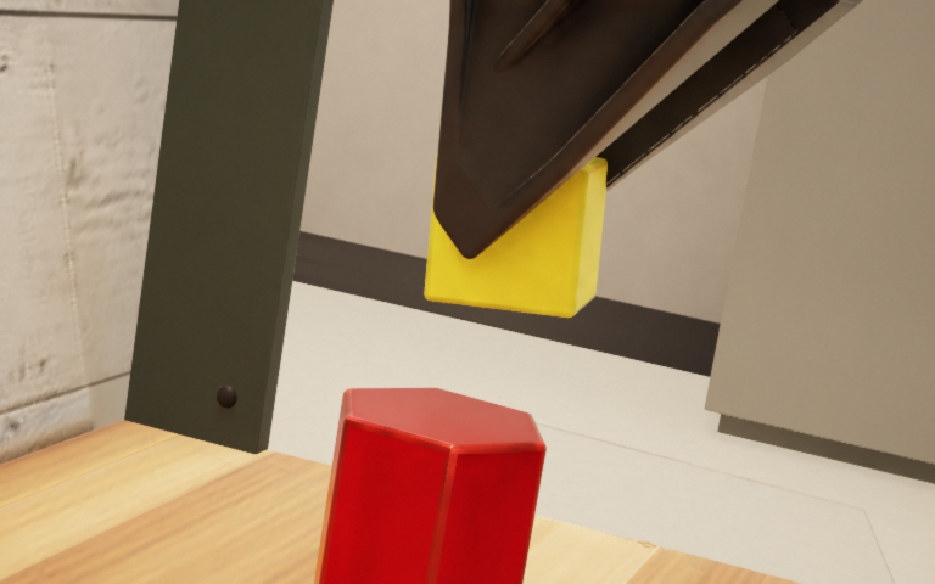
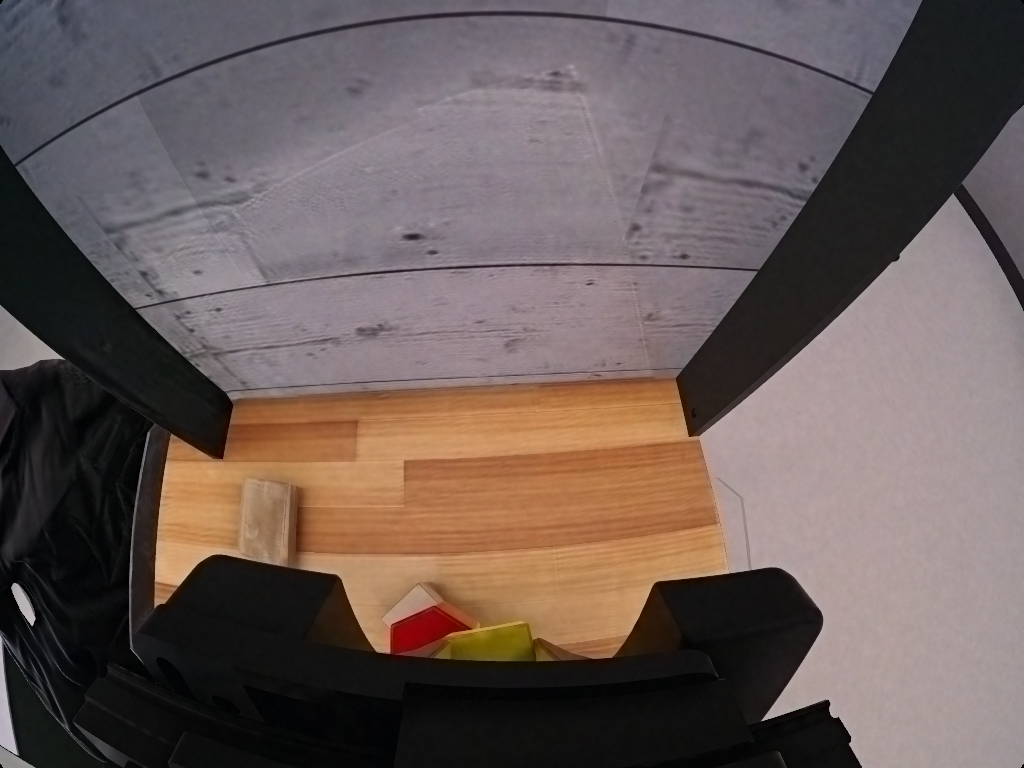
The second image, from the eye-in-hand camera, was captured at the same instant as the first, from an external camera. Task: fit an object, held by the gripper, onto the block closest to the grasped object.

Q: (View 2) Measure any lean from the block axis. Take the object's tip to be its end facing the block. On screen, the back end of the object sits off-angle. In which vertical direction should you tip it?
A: Down
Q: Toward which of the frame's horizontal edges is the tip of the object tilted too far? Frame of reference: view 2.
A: Toward the bottom edge
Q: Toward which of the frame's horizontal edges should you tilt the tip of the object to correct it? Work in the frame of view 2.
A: Toward the top edge
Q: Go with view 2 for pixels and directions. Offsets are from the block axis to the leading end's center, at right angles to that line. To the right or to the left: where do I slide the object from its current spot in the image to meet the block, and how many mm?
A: To the left, 26.2 mm
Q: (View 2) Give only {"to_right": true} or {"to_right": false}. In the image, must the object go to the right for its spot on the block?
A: {"to_right": false}
